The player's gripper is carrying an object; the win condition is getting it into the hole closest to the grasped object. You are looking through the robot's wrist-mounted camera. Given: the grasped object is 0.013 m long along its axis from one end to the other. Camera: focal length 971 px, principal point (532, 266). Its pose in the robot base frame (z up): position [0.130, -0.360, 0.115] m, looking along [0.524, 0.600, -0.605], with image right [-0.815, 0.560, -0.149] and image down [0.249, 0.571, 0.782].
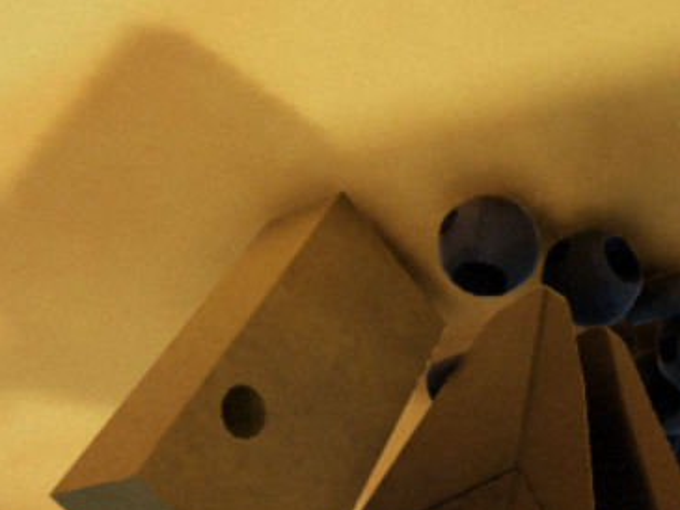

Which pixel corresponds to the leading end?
(442, 389)
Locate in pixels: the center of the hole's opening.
(244, 411)
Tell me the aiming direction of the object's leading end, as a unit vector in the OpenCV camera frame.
[-0.82, 0.34, 0.46]
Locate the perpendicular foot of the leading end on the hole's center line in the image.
(419, 366)
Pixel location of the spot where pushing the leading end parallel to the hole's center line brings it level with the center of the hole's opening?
(268, 430)
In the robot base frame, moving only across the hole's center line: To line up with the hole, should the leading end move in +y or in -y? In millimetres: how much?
-y, 5.2 mm
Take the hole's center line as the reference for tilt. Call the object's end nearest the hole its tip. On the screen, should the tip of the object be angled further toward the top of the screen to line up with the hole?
Yes
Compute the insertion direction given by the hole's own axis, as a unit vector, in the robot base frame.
[1.00, 0.00, 0.00]
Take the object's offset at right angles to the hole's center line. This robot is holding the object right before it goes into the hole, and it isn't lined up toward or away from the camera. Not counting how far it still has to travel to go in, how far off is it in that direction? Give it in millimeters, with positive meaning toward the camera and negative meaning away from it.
-3.7 mm
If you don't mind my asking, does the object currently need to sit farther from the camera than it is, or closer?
closer
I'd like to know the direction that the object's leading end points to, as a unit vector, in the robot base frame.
[0.99, 0.00, 0.11]
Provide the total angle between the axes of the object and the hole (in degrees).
6.4°
